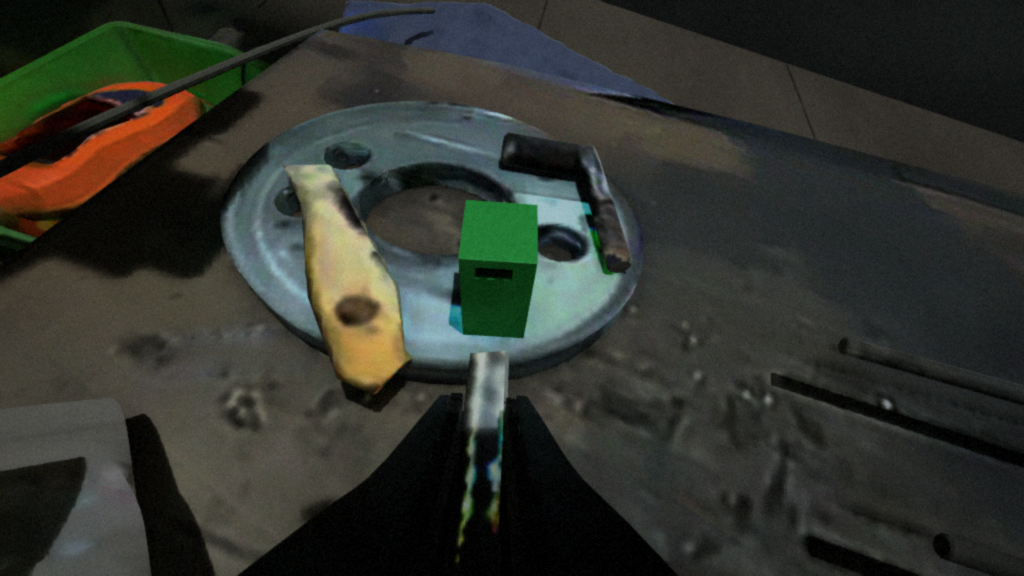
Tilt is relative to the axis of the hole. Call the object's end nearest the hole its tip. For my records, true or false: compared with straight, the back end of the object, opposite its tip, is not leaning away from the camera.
False
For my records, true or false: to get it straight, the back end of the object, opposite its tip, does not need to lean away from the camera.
True
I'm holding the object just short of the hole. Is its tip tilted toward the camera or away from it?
Toward the camera.
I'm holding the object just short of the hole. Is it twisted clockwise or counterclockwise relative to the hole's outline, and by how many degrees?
Counterclockwise, 20 degrees.
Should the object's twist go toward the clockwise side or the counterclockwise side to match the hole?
clockwise
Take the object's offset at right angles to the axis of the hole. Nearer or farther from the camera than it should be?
nearer
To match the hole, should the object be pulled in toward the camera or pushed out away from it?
Pushed out
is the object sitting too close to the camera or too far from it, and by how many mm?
too close to the camera, 6 mm
